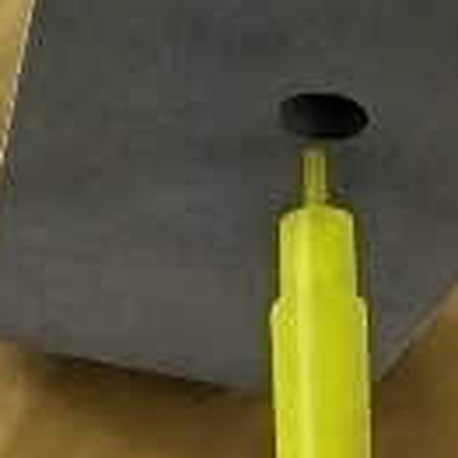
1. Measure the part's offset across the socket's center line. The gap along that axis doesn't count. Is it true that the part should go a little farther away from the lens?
No
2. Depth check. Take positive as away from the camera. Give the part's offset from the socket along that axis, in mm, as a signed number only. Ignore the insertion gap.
+4.2
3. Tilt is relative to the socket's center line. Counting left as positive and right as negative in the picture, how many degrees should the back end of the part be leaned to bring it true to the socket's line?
8°
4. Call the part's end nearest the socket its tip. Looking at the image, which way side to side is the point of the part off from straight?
Left
